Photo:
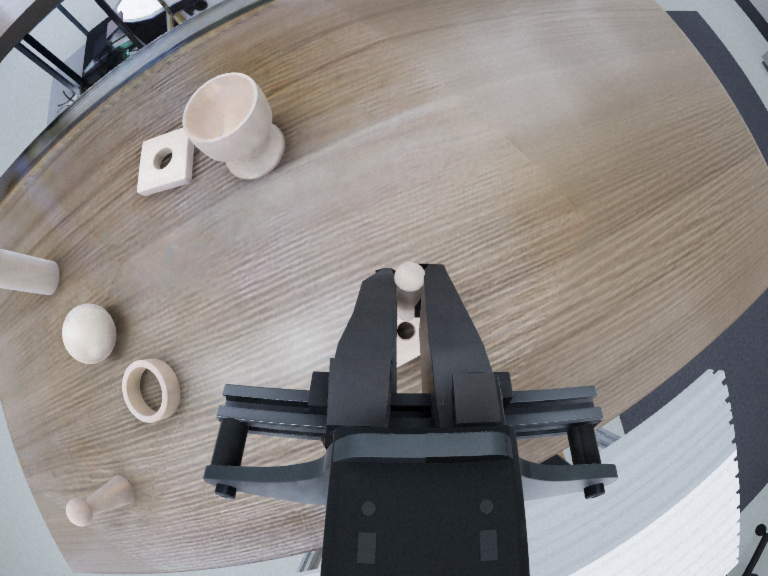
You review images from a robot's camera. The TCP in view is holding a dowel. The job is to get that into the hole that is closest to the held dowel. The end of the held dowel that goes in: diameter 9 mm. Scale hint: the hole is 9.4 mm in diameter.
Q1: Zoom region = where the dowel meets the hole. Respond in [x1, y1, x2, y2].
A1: [350, 260, 450, 360]
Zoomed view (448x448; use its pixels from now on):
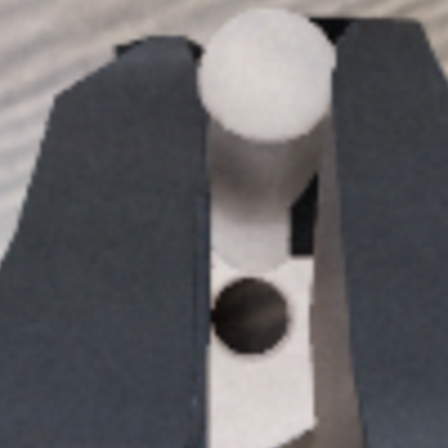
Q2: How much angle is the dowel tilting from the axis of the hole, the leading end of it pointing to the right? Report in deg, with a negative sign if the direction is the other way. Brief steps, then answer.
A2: Leading end at x=255, y=227
30 mm back along its center line: x=259, y=143
If it were straight, that would be at x=259, y=207
The difference has a component of 0.4 px to the right
At about 13.5 px/mm, that's 0.4 / 13.5 = 0.0 mm
Its rear end leans asin(0.0 / 30) = 0° that way
Answer: 0
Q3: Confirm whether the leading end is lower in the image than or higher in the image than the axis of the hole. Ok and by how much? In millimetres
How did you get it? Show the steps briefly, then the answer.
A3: Leading end at x=255, y=227, hole at x=251, y=317
Gap along the axis ≈ 36.3 mm
Pushed straight in, it lands at x=252, y=241
Its miss has a component of 75.5 px toward the top of the picture
Scale that way ≈ 8.74 px/mm
Offset = 75.5 / 8.74 = 8.6 mm
Answer: 8.6 mm higher
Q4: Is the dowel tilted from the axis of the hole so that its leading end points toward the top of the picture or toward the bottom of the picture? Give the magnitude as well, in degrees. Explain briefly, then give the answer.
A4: Leading end at x=255, y=227
30 mm back along its center line: x=259, y=143
If it were straight, that would be at x=259, y=207
The difference has a component of 64.5 px toward the top of the picture
At about 13.47 px/mm, that's 64.5 / 13.47 = 4.8 mm
Its rear end leans asin(4.8 / 30) = 9° that way, so its leading end points toward the bottom of the picture
Answer: 9 deg down
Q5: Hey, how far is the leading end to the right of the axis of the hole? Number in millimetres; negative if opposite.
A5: +0.1
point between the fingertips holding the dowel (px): x=264, y=154
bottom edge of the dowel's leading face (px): x=255, y=274
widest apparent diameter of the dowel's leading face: 97 px
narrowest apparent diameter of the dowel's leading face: 94 px
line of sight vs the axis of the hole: 1 deg
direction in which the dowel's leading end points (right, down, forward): [0.05, 0.27, 0.96]
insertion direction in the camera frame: [0.05, 0.11, 0.99]
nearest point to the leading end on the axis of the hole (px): x=254, y=320
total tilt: 9 deg
